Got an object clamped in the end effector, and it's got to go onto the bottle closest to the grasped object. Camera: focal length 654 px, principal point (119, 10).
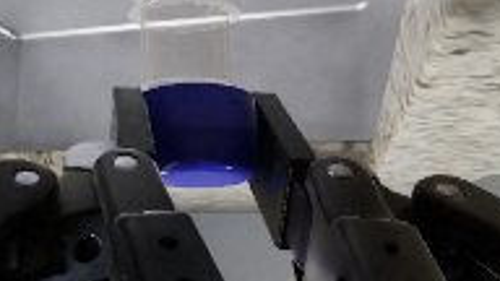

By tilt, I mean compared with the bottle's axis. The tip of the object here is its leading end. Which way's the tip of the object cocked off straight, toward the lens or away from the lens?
Away
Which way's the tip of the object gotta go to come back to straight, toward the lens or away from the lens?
Toward
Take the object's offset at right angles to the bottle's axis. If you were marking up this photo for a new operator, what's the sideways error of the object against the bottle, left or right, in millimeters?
Right, 2.2 mm
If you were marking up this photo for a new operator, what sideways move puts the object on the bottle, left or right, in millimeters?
Left, 2.2 mm
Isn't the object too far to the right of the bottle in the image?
Yes
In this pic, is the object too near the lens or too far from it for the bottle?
Too near
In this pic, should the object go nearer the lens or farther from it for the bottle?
Farther
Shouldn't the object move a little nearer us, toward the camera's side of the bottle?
No
